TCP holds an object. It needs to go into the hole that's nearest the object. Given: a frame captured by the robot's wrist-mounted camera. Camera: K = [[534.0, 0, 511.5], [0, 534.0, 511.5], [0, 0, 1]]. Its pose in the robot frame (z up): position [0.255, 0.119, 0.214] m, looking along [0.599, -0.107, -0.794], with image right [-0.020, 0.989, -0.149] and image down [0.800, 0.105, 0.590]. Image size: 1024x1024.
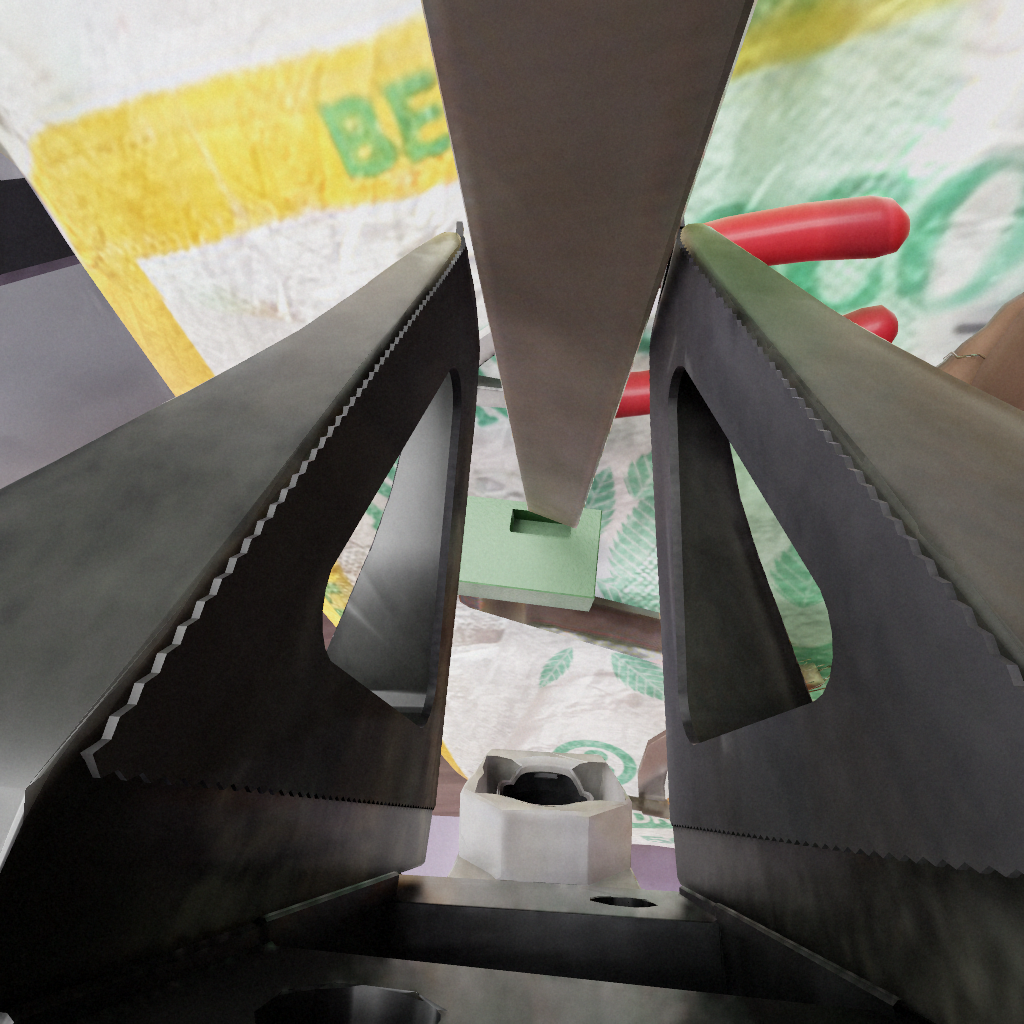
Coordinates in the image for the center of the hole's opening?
[540, 523]

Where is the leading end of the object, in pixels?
[553, 514]

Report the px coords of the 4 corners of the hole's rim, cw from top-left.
[512, 508], [572, 515], [570, 538], [509, 531]

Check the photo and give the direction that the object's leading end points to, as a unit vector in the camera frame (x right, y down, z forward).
[0.07, 0.22, 0.97]

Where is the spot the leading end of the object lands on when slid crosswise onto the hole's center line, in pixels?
[539, 503]

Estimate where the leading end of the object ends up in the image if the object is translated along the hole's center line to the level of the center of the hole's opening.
[553, 533]

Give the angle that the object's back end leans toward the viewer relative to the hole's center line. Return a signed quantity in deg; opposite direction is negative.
7

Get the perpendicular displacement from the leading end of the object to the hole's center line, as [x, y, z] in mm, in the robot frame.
[-2.1, -6.0, -3.2]

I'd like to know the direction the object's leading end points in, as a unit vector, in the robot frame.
[0.76, -0.01, -0.65]

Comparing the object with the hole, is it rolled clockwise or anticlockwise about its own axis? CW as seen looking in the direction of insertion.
Clockwise

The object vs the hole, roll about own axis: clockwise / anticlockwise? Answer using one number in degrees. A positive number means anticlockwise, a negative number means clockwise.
-15

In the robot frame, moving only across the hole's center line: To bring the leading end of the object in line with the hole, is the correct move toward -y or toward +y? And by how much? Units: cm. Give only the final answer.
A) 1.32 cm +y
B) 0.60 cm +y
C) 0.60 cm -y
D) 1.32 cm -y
C

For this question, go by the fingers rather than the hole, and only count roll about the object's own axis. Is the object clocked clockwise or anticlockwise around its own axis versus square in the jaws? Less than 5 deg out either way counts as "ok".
Clockwise

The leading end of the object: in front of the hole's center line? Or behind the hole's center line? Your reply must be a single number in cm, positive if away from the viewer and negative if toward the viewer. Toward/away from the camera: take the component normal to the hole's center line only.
-0.46

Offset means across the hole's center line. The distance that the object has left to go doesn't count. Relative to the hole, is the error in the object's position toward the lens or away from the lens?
Toward the lens

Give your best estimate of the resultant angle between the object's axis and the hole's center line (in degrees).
7
